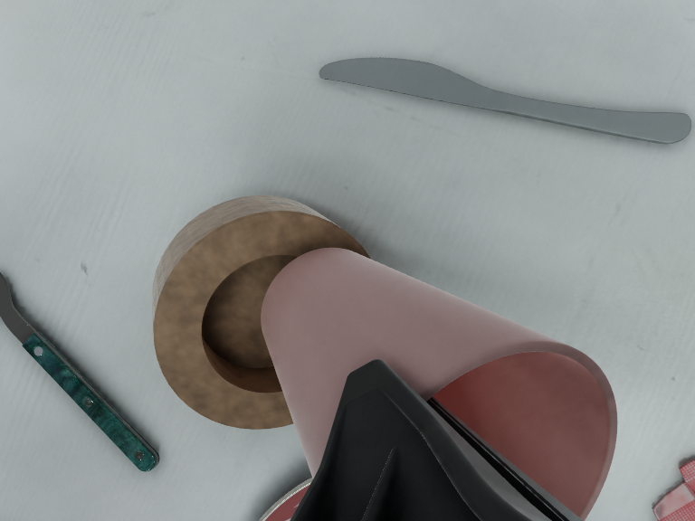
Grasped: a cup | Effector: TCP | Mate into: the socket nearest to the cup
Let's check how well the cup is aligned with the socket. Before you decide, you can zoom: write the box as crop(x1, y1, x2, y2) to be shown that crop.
crop(110, 91, 540, 521)
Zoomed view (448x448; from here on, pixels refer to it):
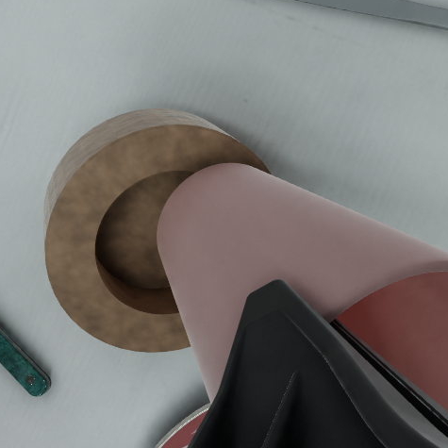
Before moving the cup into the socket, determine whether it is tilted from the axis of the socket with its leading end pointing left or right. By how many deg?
3° left
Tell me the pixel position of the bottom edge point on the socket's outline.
(177, 313)
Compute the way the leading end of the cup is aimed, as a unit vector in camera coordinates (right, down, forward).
[-0.40, -0.31, 0.87]
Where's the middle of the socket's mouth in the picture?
(174, 244)
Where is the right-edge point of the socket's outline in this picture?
(246, 234)
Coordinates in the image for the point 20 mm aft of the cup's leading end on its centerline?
(239, 245)
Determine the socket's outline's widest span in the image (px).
156
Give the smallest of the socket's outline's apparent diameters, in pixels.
138
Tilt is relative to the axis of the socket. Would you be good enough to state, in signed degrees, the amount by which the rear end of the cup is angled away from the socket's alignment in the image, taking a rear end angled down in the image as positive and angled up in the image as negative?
+2°
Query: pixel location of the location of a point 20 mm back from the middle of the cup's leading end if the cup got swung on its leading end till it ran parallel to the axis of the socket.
(236, 243)
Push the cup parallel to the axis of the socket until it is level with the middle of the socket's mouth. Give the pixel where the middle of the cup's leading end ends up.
(219, 223)
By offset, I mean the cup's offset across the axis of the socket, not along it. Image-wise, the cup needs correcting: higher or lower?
Lower
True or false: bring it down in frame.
True
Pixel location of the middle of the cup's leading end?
(222, 226)
